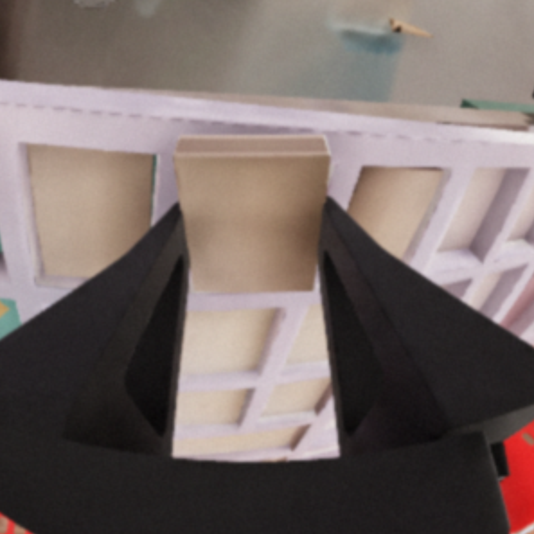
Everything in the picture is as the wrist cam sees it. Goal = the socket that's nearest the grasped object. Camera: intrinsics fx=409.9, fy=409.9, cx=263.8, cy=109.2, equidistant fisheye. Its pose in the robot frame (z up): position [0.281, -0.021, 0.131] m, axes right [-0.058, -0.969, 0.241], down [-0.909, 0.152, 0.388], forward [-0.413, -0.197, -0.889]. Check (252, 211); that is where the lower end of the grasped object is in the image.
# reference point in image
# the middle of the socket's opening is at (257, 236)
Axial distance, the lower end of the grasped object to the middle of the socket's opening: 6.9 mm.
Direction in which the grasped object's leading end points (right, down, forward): [-0.02, -0.46, 0.89]
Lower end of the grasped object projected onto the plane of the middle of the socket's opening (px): (248, 198)
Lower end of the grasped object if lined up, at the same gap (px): (262, 249)

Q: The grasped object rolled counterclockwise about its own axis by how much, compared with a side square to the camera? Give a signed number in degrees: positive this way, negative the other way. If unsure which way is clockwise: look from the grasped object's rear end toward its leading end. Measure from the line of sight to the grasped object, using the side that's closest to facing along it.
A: 1

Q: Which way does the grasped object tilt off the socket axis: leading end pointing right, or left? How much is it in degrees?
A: Right, 13°

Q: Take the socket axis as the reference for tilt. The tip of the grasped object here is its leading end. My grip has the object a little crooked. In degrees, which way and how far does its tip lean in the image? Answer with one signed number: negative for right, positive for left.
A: -13°

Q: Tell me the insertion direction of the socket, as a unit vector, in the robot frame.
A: [0.00, 0.00, -1.00]

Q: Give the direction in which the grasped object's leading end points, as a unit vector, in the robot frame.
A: [0.05, -0.23, -0.97]

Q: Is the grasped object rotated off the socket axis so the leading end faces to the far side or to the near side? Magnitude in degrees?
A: Near side, 1°

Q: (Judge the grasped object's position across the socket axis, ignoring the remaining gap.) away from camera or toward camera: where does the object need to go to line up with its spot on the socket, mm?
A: away from camera, 16.0 mm

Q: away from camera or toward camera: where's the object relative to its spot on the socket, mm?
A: toward camera, 16.0 mm

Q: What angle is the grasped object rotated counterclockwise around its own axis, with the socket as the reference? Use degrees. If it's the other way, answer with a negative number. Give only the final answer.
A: 12

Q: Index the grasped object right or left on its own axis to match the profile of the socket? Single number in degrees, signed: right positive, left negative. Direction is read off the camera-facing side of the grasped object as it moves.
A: 12

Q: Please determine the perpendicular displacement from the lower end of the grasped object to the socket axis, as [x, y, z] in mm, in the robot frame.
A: [-16.0, -1.8, 0.0]

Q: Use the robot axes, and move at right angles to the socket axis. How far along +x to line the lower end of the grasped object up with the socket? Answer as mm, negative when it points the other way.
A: -16.0
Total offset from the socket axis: 16.1 mm
